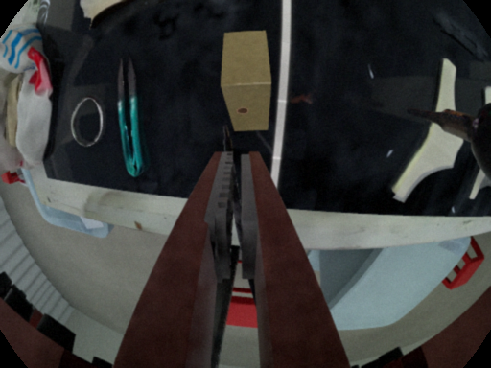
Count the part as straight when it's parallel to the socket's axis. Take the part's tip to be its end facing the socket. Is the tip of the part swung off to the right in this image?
No.

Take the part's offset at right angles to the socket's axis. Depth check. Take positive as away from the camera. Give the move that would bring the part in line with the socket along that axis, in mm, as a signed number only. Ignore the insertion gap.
-6

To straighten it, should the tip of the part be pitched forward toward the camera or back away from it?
The tip should be pitched forward toward the camera.

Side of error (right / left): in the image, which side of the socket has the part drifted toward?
Left

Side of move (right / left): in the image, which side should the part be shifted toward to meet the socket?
Right
